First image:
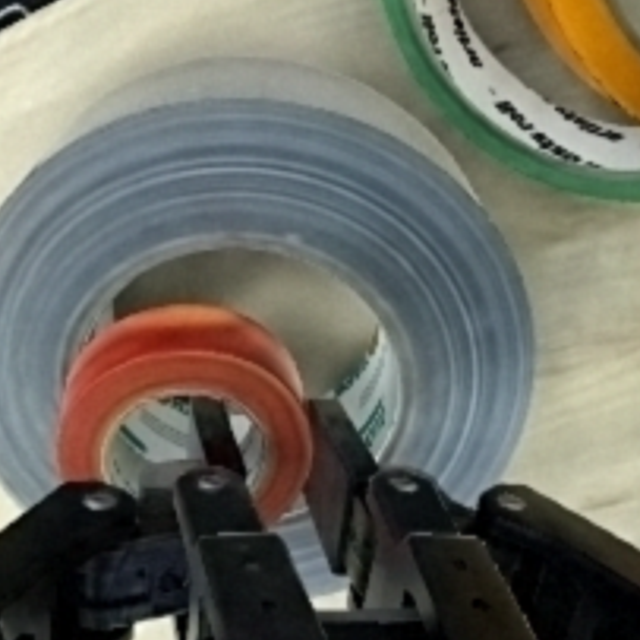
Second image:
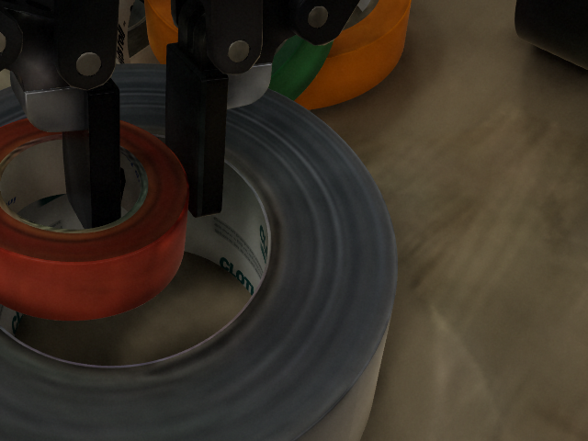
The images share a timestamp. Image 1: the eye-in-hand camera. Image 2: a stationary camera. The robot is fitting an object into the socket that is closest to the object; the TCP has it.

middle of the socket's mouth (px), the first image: (237, 400)
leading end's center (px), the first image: (183, 410)
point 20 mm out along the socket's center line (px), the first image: (232, 454)
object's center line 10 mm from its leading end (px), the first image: (185, 436)
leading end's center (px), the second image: (74, 237)
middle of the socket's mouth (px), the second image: (122, 237)
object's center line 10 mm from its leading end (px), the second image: (74, 207)
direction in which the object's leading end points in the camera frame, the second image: [-0.17, 0.72, 0.67]
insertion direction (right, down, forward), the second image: [-0.05, 0.66, 0.75]
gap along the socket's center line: 5.7 mm
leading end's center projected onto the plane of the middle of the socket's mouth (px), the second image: (77, 252)
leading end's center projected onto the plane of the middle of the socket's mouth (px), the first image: (186, 395)
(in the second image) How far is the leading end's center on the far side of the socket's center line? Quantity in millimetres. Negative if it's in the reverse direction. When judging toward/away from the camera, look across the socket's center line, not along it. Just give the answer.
-2.3
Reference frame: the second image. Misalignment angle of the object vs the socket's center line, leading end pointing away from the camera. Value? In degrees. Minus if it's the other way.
-3.6
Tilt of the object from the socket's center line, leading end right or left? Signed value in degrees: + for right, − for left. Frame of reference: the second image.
-8.6
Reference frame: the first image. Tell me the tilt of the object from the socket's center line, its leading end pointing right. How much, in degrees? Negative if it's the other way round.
-8.9
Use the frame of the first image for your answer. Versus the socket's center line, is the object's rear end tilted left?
no
